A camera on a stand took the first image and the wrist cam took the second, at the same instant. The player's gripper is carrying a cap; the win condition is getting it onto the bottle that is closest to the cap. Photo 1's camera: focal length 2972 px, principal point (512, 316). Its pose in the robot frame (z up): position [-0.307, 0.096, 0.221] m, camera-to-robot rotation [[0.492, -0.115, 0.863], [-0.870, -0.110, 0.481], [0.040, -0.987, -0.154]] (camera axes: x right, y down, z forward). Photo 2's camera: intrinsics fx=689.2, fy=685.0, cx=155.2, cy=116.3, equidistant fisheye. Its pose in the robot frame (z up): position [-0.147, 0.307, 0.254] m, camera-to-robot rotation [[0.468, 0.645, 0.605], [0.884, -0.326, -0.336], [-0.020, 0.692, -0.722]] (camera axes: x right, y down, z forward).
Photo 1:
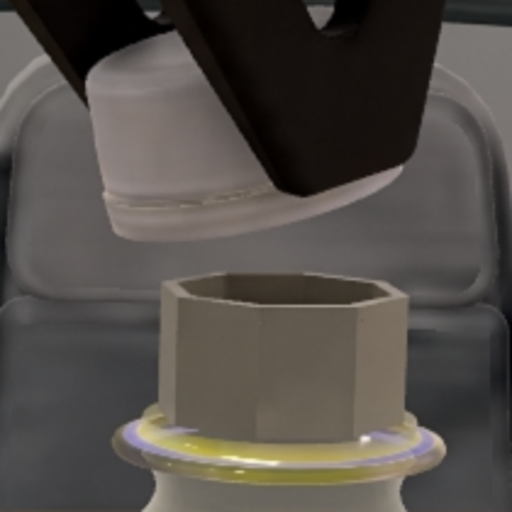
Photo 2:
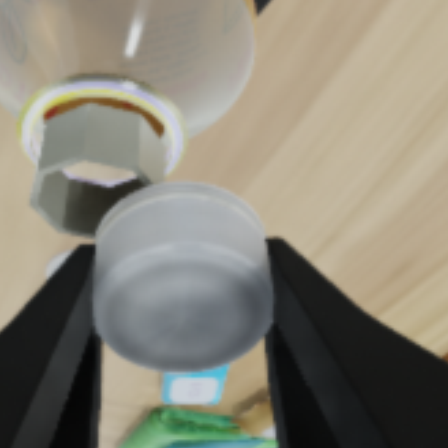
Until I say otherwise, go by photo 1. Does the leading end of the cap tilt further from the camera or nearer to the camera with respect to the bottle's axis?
further
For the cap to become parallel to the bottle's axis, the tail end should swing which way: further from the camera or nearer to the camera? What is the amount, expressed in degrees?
7° further
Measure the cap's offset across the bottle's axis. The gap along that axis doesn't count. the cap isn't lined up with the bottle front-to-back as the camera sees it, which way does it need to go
forward, toward the camera
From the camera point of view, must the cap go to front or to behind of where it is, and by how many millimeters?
To front, 15 mm
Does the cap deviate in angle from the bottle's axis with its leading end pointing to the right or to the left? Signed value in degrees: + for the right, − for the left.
+14
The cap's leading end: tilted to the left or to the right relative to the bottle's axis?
right
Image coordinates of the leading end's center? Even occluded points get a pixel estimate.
(258, 195)
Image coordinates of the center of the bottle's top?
(284, 288)
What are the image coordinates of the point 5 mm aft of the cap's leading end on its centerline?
(247, 147)
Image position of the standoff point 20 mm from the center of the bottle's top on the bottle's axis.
(290, 80)
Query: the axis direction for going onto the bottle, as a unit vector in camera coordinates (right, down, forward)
[-0.04, 0.99, 0.15]
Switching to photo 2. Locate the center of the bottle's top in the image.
(95, 201)
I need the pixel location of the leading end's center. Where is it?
(181, 253)
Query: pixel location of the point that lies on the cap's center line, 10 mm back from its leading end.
(182, 292)
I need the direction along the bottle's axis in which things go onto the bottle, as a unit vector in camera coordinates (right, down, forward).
[0.02, -0.69, 0.72]
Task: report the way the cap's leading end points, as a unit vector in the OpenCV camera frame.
[0.00, -0.48, 0.88]
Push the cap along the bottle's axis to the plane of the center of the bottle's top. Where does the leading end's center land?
(180, 220)
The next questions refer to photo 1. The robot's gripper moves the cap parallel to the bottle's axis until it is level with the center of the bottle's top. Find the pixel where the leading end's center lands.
(256, 265)
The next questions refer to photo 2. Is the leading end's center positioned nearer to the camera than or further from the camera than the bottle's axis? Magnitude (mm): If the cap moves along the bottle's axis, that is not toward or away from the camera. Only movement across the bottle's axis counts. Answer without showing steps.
4 mm further
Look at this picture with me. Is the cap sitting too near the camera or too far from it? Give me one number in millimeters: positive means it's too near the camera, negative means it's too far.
-4 mm
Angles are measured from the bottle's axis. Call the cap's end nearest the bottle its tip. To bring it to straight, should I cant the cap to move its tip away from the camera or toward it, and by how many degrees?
Tip toward the camera, 15°
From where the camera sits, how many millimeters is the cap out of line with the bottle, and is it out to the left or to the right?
15 mm, to the right
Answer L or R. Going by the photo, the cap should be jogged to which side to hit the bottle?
L
